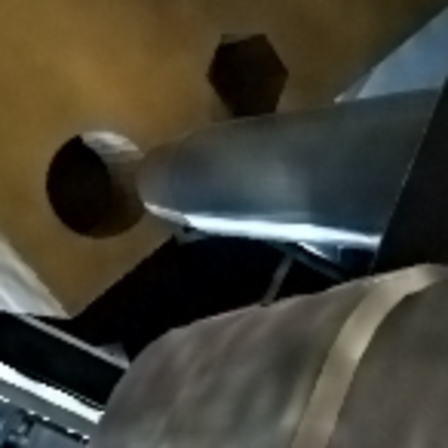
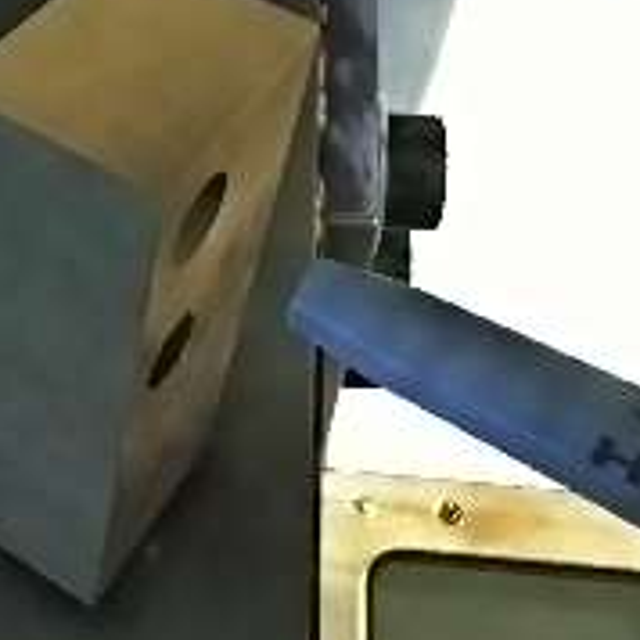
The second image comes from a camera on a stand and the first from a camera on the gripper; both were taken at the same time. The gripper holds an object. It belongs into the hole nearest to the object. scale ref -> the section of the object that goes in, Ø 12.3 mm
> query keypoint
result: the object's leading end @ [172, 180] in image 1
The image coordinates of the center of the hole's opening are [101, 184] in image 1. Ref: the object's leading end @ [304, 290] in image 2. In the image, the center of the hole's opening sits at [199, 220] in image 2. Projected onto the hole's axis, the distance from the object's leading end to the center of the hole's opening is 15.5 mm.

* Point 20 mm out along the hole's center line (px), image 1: [178, 177]
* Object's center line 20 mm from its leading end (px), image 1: [260, 177]
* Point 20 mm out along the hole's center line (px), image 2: [343, 295]
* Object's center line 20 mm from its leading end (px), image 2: [461, 367]
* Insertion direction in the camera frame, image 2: [-0.83, -0.43, 0.34]
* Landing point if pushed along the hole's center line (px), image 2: [194, 232]
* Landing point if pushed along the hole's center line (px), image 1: [113, 185]
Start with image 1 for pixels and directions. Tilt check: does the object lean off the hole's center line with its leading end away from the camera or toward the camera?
Away
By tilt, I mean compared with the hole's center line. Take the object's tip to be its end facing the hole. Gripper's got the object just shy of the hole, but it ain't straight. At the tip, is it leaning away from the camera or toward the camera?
Away
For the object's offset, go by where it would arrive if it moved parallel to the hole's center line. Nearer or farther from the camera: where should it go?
nearer
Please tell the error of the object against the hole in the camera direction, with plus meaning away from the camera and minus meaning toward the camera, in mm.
+2 mm
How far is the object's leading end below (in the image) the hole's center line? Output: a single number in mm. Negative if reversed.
0
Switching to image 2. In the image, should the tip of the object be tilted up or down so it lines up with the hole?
up
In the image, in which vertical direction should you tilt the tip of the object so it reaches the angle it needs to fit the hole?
Up
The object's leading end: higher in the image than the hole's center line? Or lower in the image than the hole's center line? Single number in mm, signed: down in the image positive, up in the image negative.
2
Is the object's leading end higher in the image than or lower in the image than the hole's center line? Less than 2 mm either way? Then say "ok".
ok
